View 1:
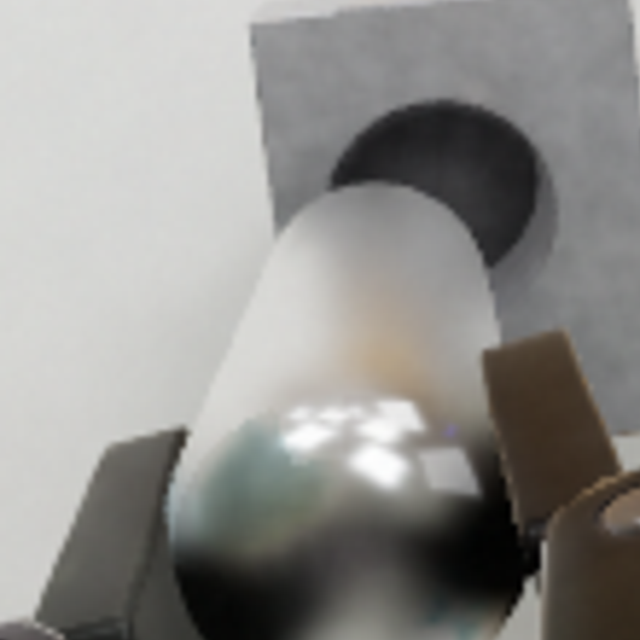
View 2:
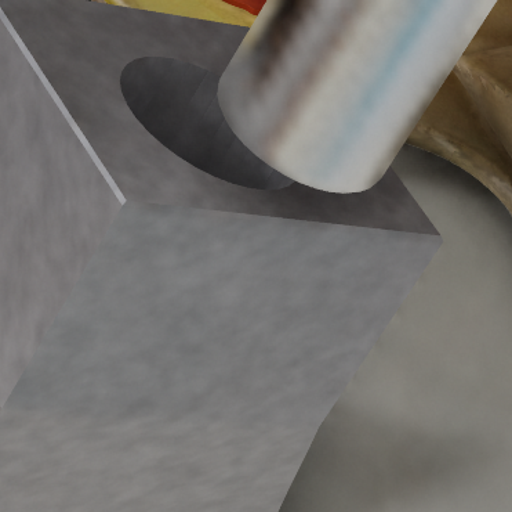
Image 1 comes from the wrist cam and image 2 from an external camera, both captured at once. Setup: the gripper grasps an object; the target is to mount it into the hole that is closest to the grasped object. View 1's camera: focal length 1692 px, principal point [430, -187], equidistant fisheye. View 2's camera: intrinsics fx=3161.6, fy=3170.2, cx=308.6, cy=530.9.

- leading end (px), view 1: [376, 287]
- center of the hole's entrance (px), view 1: [441, 215]
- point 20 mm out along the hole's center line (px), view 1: [448, 249]
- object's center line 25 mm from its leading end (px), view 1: [371, 337]
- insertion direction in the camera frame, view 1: [-0.04, 0.05, 1.00]
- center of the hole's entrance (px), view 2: [211, 122]
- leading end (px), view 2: [296, 135]
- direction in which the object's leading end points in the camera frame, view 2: [-0.48, 0.69, 0.55]
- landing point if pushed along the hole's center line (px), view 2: [276, 167]
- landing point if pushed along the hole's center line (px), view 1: [376, 276]
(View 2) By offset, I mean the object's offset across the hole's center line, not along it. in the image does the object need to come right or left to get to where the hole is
left
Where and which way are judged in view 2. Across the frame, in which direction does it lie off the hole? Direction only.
right
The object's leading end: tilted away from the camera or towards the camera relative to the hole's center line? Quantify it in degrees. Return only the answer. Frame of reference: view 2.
2 degrees away
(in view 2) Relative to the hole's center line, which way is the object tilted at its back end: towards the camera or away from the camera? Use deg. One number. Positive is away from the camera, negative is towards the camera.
-2
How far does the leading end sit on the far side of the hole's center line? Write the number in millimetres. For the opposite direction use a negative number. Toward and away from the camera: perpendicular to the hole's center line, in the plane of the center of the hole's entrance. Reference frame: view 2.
-1.3
